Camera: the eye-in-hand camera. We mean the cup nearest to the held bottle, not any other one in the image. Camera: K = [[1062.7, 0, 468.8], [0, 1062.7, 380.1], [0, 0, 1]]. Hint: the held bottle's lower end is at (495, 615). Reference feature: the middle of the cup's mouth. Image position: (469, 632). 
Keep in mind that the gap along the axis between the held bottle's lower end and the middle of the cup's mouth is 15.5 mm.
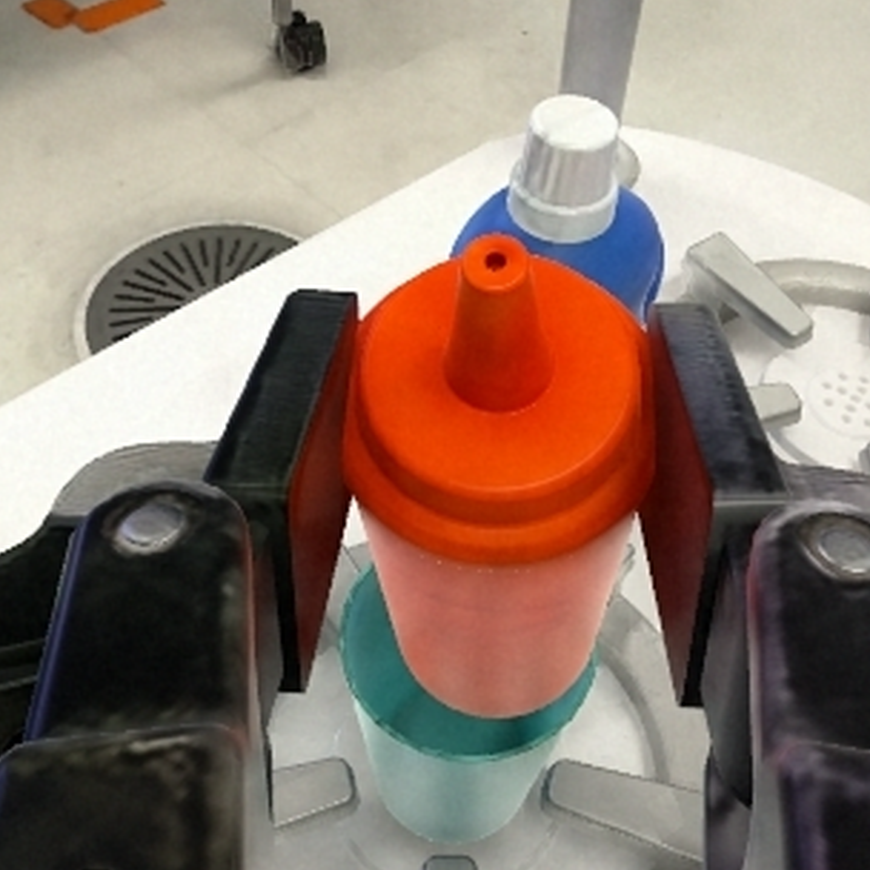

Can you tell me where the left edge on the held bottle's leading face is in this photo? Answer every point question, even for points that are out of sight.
(397, 602)
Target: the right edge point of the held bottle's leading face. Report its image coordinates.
(596, 629)
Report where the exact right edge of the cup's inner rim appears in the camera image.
(592, 650)
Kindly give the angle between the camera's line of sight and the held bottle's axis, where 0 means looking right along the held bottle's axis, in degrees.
15°
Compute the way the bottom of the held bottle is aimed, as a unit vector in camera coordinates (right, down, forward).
[0.02, 0.46, 0.89]
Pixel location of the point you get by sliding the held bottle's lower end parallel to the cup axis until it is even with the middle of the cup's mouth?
(489, 655)
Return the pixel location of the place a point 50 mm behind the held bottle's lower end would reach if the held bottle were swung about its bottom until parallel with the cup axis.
(522, 445)
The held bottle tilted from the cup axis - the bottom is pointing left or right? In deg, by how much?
right, 2°
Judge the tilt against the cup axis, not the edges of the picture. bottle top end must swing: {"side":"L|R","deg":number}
{"side":"R","deg":2}
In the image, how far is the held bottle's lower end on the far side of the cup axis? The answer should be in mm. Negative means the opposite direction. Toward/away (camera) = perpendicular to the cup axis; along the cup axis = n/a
-3.9
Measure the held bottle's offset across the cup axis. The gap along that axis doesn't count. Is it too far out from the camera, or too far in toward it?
Too far in toward the camera, 3.9 mm.
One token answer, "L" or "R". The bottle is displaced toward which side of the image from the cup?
R
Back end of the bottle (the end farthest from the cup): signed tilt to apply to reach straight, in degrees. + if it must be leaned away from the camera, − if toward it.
13°
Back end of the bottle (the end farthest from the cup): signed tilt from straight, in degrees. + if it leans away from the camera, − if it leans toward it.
-13°
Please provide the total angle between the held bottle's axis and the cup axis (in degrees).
13°
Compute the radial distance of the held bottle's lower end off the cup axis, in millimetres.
5.8 mm
